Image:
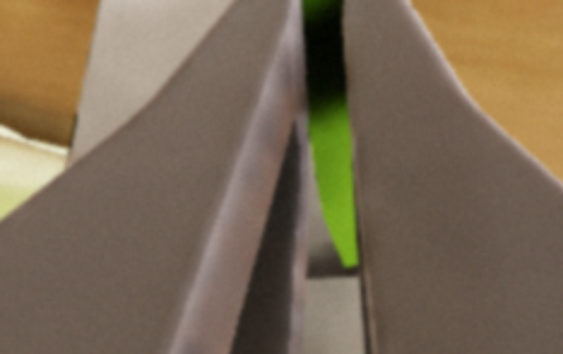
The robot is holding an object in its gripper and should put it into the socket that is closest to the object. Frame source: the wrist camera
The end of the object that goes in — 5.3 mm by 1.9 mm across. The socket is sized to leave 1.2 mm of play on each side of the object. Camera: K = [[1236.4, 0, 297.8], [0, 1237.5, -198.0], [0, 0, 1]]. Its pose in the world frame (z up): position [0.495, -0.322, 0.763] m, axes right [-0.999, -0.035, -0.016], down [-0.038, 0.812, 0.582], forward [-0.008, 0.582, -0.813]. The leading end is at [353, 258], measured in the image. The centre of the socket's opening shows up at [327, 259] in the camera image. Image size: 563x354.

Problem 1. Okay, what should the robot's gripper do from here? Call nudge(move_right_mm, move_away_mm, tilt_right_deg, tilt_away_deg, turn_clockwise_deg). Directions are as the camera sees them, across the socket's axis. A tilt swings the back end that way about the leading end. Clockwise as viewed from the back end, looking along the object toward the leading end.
nudge(-2.6, 2.1, -1, -11, 11)
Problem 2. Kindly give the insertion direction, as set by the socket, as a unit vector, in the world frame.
[-0.15, 0.99, 0.00]
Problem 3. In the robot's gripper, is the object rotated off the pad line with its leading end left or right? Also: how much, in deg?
4° right
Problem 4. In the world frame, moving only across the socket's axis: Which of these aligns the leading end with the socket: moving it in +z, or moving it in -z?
-z
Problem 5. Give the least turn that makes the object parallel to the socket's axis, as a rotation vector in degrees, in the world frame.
[-10, -2, -1]
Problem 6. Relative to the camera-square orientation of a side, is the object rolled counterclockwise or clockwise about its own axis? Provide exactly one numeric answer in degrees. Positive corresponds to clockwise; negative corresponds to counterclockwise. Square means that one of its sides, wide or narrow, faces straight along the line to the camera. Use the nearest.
-5
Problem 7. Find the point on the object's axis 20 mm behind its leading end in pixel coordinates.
[331, 101]
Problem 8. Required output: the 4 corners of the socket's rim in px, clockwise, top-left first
[291, 244], [363, 240], [364, 276], [291, 280]
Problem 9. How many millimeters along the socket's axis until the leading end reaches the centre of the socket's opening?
2.5 mm
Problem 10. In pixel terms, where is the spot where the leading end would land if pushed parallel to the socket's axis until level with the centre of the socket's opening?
[355, 272]
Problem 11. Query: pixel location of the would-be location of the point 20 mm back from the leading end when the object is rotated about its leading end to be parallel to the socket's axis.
[333, 129]
